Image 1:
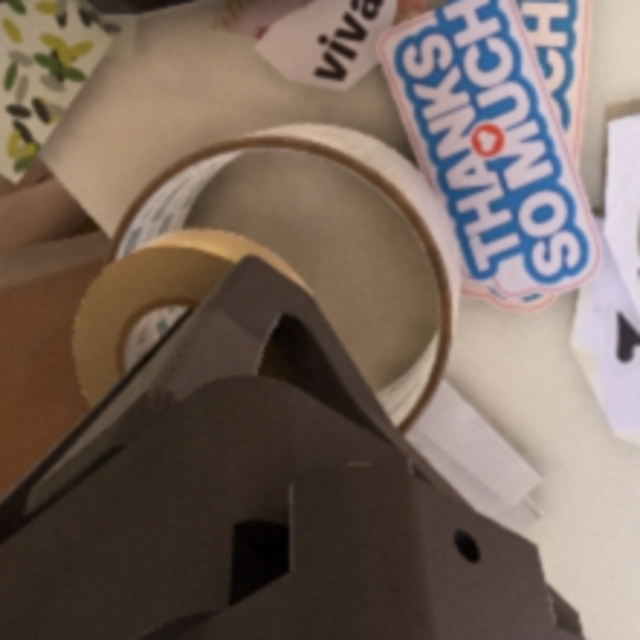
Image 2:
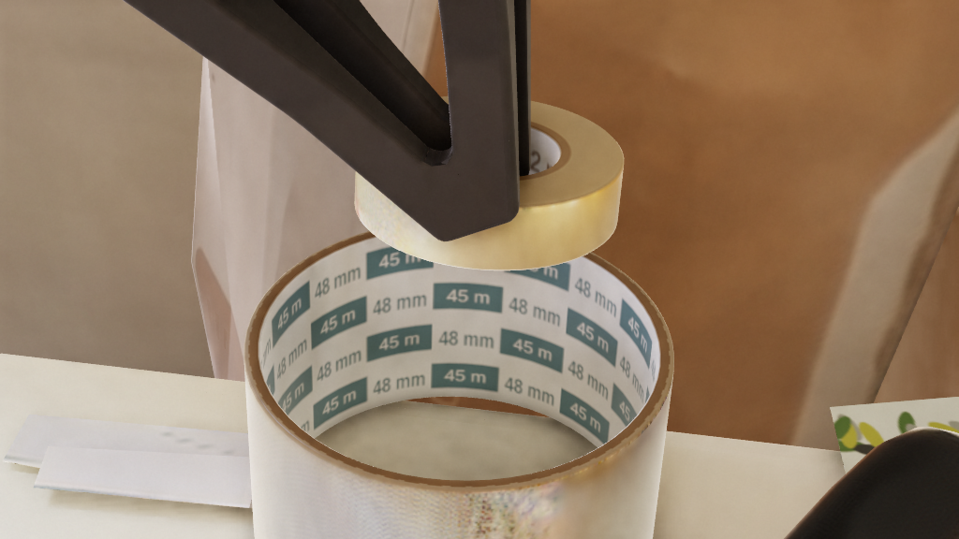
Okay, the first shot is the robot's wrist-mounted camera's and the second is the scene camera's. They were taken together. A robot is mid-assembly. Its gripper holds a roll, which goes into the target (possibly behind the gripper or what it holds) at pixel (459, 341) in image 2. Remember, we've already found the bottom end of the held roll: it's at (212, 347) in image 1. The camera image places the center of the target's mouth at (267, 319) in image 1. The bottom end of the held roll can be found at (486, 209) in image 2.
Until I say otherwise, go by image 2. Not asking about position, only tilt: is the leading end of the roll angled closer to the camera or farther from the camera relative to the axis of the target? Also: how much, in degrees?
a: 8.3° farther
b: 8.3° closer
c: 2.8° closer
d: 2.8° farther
b
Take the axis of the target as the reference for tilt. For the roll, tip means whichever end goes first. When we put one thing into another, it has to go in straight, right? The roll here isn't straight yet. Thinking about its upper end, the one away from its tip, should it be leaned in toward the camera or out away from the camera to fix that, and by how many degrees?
In toward the camera, 8.3 degrees.
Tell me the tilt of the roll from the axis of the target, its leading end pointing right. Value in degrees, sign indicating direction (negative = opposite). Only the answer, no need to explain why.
-1.5
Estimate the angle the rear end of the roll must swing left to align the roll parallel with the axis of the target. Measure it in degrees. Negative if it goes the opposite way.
1.5
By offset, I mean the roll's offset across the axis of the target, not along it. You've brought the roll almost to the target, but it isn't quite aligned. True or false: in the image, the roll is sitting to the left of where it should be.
False
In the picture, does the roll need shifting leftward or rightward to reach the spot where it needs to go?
It needs shifting leftward.
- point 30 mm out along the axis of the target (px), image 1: (229, 359)
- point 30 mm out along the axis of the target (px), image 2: (464, 211)
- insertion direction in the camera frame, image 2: [-0.03, 0.80, 0.59]
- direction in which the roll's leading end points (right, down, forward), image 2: [-0.06, 0.88, 0.47]
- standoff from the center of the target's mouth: 30.6 mm
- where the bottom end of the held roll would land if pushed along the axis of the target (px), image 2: (480, 342)
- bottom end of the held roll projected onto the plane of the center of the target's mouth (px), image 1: (254, 308)
